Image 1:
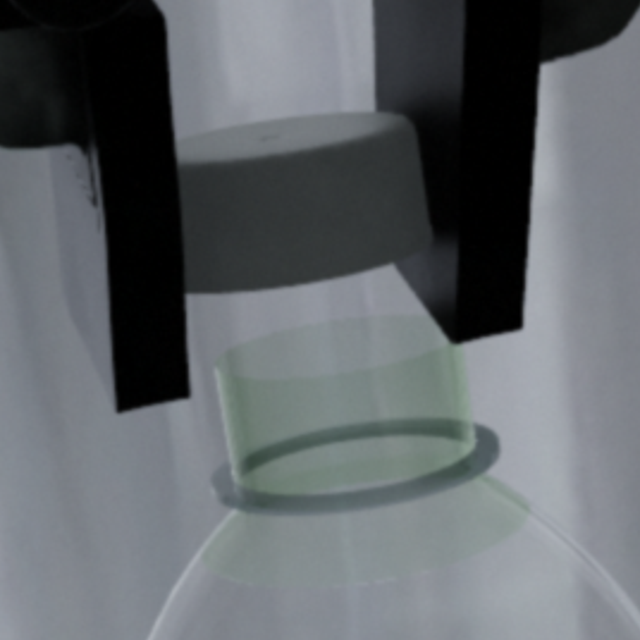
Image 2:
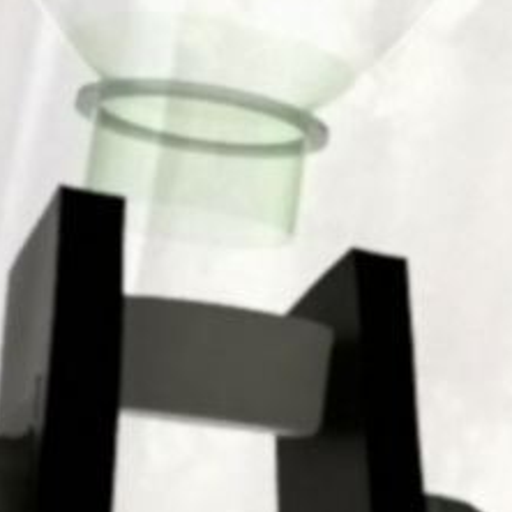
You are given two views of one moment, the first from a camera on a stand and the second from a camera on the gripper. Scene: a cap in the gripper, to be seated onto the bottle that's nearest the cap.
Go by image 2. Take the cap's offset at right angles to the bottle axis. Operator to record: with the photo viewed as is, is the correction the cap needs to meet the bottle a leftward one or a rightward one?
Leftward
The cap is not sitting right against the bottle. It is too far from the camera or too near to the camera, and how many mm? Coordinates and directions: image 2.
Too far from the camera, by 0.7 mm.
